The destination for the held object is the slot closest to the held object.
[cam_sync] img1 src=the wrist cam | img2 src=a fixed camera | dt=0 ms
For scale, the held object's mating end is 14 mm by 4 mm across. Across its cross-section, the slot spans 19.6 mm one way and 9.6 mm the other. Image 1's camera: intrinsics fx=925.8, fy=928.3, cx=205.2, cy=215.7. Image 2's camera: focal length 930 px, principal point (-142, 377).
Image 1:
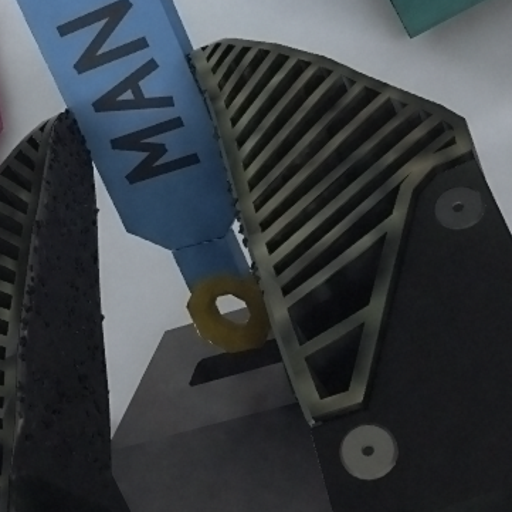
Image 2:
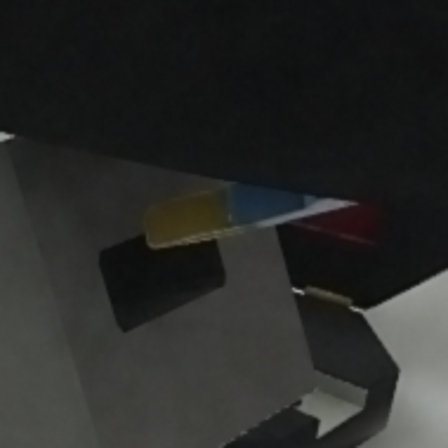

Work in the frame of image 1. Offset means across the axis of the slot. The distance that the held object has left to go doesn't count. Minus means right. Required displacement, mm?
2 mm
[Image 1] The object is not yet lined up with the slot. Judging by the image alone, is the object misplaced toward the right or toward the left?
Toward the right
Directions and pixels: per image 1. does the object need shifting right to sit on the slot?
no
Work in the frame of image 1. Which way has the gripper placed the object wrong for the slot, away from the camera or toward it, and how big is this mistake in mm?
Toward the camera, 6 mm.
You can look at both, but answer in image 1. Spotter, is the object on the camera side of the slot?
Yes
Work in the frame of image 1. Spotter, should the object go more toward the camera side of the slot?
No
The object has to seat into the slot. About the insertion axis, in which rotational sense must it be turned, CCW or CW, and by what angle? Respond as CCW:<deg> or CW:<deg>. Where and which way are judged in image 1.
CCW:10
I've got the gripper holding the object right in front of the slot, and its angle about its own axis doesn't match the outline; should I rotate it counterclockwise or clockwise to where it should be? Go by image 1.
Rotate it 10° counterclockwise.
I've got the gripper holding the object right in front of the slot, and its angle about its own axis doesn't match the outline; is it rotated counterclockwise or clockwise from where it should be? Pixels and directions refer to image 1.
It's rotated 10° clockwise from where it should be.
